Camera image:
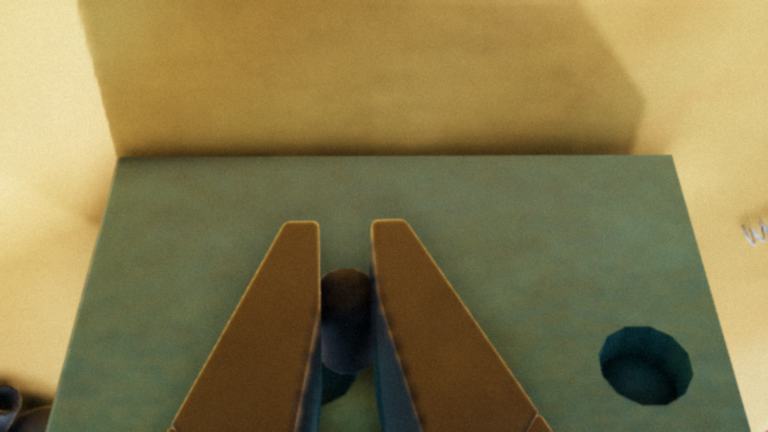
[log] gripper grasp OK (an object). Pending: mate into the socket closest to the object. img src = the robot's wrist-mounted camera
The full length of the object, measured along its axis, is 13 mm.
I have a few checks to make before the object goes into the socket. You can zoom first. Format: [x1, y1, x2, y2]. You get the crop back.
[220, 142, 510, 432]
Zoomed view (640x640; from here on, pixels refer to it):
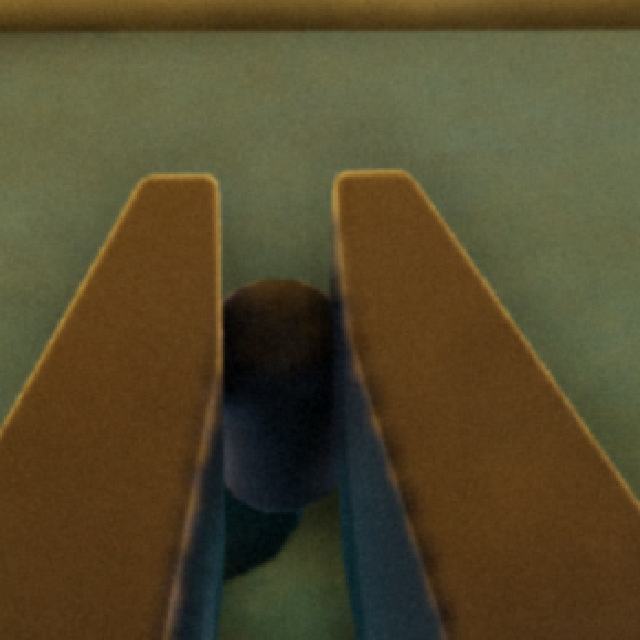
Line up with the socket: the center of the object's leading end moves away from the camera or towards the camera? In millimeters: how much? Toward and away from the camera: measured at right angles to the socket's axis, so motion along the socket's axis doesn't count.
away, 2.9 mm
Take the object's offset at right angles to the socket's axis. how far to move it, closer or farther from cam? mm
farther, 2.9 mm
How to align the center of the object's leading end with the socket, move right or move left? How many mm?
left, 5.0 mm
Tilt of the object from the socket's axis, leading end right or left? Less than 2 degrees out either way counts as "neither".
neither
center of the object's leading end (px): [282, 464]
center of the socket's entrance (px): [203, 493]
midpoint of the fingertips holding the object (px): [264, 240]
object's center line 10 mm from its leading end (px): [277, 354]
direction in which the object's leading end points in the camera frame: [0.00, 0.73, 0.69]
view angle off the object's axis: 38 degrees
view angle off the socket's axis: 32 degrees
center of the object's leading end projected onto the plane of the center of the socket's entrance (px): [286, 524]
